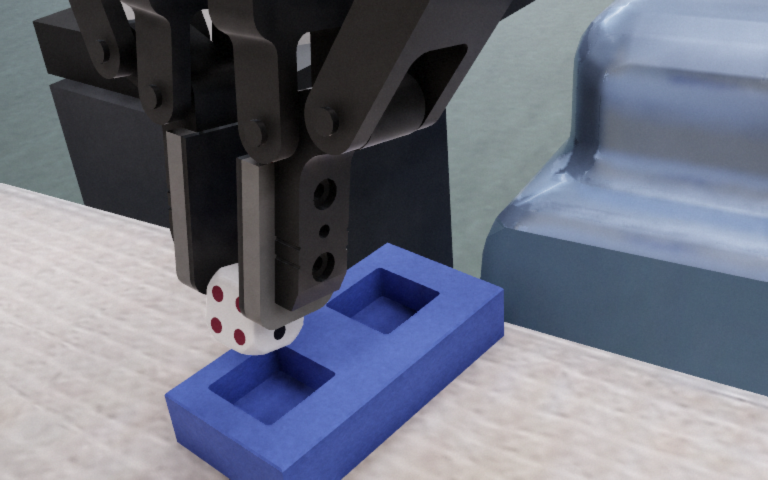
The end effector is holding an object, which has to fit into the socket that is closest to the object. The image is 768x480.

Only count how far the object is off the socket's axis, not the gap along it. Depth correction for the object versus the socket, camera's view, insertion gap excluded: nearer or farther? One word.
nearer
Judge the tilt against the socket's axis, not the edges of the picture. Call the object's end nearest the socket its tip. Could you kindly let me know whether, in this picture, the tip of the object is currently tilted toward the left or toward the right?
The tip is tilted toward the left.
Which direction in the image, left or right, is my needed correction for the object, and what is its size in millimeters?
Right, 2 mm
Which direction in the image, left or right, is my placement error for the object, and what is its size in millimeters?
Left, 2 mm
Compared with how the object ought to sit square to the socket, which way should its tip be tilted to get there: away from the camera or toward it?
Away from the camera
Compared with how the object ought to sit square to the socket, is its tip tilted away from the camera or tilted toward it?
Toward it
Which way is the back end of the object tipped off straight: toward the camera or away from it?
The back end is tipped away from the camera.
